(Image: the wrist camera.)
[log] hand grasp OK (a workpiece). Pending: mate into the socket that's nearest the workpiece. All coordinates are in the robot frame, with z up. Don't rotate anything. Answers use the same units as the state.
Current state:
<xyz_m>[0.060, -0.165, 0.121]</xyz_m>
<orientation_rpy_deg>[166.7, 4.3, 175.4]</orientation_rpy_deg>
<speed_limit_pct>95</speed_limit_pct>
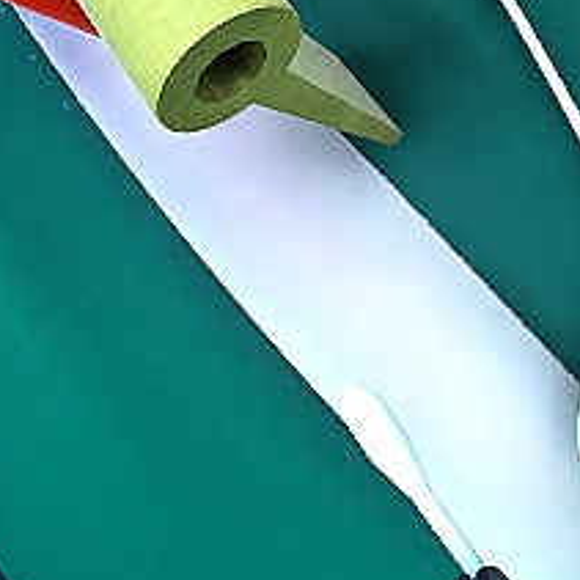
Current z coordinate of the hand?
0.121
